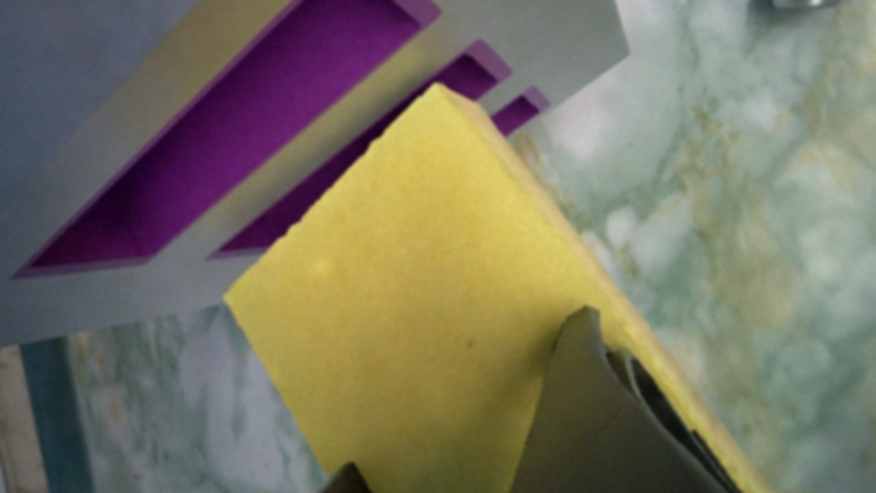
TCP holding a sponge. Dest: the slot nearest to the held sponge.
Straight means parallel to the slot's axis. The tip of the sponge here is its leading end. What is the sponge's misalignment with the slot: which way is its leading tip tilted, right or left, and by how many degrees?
Left, 5 degrees
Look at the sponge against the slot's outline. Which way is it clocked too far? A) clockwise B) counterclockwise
B
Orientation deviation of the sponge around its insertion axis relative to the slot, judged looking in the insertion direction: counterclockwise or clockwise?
counterclockwise
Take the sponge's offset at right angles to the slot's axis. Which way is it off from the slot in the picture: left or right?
Left
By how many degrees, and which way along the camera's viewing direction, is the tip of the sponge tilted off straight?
3° away from the camera
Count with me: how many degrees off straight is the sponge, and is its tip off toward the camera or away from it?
3 degrees, away from the camera.
